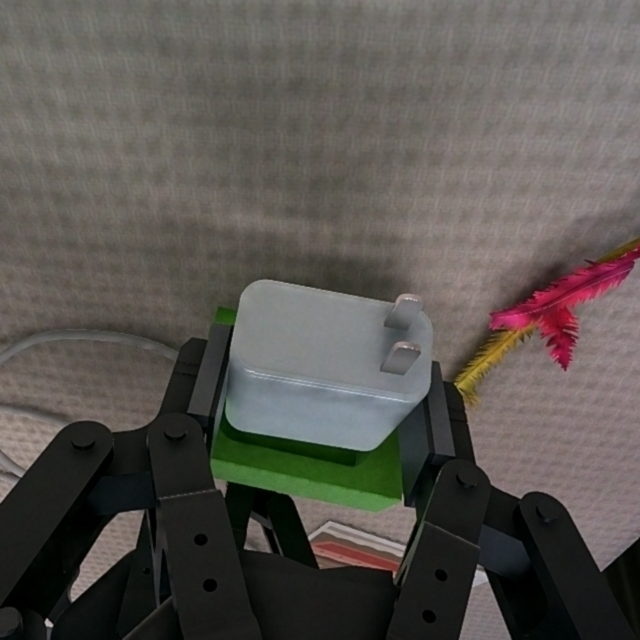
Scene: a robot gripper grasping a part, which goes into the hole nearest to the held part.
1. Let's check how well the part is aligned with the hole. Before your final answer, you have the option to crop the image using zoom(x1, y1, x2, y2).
zoom(150, 250, 430, 530)
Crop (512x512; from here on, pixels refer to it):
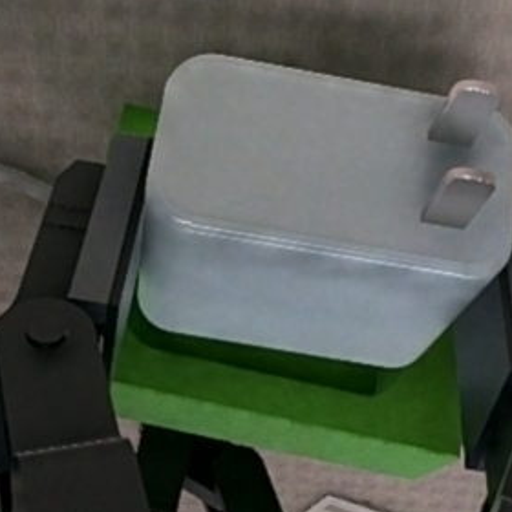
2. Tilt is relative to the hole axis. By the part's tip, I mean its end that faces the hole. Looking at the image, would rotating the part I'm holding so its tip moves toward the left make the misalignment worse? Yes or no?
No
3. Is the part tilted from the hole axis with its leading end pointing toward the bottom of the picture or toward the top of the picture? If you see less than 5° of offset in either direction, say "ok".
ok
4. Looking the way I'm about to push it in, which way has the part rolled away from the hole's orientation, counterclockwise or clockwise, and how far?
Counterclockwise, 2°.
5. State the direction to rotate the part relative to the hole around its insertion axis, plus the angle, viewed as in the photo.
clockwise, 2°
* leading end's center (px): [288, 277]
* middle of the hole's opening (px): [274, 297]
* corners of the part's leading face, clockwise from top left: [160, 183], [433, 231], [421, 375], [131, 327]
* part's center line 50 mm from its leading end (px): [338, 165]
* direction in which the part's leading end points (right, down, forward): [-0.16, 0.43, 0.89]
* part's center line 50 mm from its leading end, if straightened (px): [362, 174]
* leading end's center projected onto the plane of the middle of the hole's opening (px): [274, 297]
